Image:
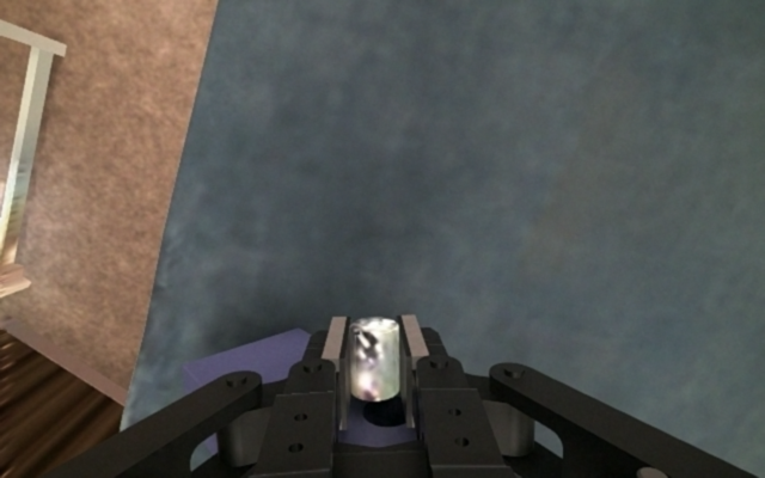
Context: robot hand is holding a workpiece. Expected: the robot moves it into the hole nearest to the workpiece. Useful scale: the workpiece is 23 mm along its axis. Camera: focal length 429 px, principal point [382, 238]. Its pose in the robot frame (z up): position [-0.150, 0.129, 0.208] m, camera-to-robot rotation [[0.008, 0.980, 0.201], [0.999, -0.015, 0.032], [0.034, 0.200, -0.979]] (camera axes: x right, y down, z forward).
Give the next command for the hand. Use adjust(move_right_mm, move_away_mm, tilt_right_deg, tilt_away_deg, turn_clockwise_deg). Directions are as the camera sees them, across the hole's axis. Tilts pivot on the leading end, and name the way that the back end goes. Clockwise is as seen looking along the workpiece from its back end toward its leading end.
adjust(4.6, 0.1, 0, -4, 0)
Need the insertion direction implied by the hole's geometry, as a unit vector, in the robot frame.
[1.00, 0.00, 0.00]
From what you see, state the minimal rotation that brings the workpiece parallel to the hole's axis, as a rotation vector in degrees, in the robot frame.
[0, 4, 0]
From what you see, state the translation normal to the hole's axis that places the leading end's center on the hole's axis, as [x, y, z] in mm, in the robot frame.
[0.0, 4.6, 0.1]
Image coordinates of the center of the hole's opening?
[389, 410]
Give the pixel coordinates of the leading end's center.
[375, 389]
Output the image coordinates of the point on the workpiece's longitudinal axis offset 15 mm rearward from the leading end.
[374, 347]
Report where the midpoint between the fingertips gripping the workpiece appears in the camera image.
[374, 349]
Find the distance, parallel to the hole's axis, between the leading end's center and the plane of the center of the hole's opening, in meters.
0.008 m
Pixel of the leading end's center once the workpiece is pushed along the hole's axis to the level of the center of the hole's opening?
[375, 410]
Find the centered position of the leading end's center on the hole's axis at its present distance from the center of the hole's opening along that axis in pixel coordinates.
[388, 388]
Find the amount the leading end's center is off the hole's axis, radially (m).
0.005
